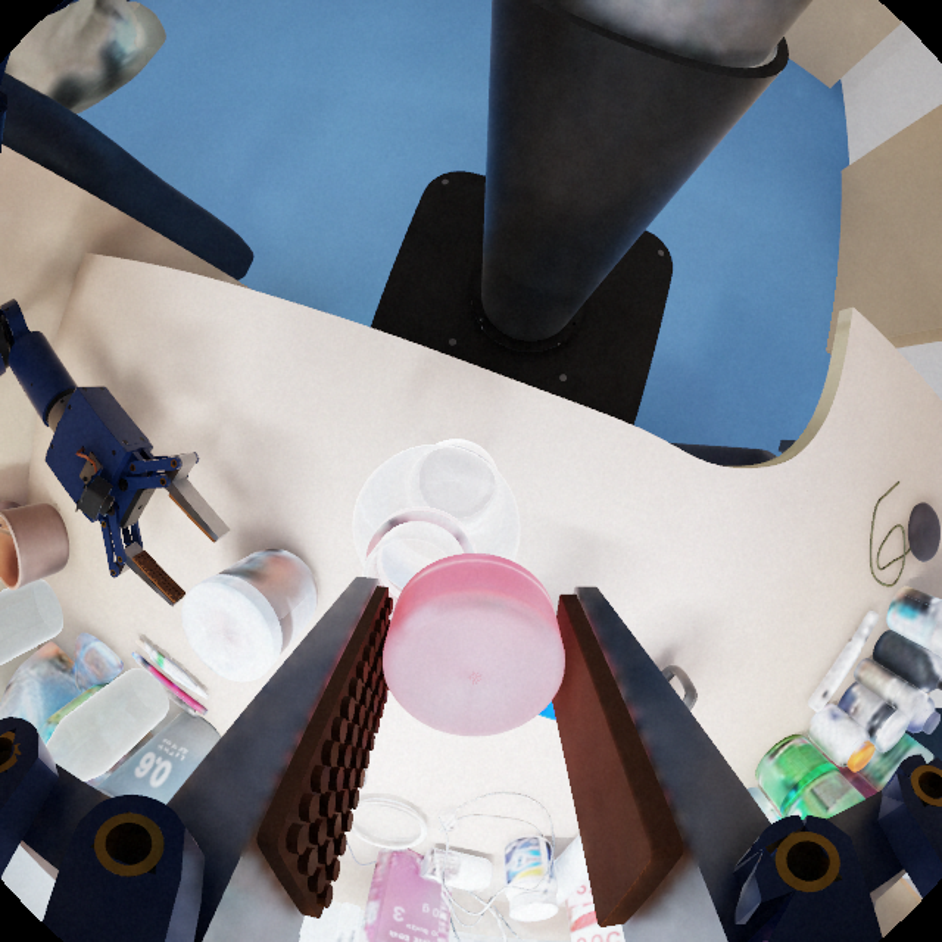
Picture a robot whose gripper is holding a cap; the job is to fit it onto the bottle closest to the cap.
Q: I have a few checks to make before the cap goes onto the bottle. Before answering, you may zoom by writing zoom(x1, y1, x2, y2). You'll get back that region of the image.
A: zoom(300, 440, 630, 770)
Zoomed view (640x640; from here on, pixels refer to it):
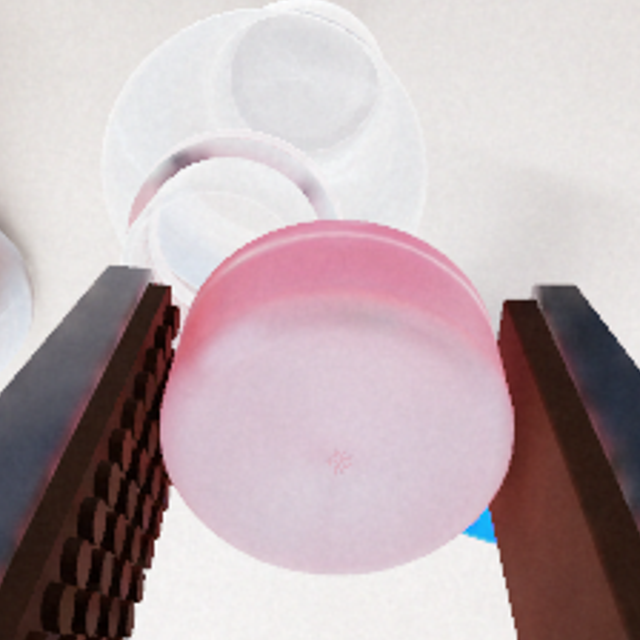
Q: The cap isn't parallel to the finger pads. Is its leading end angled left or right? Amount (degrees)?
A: 0°
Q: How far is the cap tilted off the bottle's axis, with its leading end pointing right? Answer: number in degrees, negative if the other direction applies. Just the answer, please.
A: -1
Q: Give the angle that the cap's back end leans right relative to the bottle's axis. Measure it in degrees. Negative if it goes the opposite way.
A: 1
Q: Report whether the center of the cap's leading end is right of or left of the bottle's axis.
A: Right
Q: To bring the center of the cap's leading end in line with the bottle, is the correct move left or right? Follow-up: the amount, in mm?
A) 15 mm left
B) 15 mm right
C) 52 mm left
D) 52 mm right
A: A
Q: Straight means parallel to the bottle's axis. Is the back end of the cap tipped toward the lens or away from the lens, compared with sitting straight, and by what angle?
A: Away from the lens, 4°
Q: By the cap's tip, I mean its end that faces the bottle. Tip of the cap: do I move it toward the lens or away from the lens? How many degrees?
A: Away from the lens, 4°
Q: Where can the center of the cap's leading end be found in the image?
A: [337, 362]
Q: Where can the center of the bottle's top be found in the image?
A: [217, 279]
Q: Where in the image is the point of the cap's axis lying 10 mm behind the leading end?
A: [337, 417]
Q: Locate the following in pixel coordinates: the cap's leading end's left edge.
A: [182, 329]
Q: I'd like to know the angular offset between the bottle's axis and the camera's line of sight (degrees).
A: 22°
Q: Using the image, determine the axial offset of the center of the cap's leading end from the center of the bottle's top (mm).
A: 24 mm
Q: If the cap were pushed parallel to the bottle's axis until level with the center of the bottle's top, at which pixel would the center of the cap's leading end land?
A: [339, 282]
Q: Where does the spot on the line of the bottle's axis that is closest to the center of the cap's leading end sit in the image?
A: [184, 358]
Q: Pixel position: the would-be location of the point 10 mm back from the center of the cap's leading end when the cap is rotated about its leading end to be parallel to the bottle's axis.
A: [337, 410]
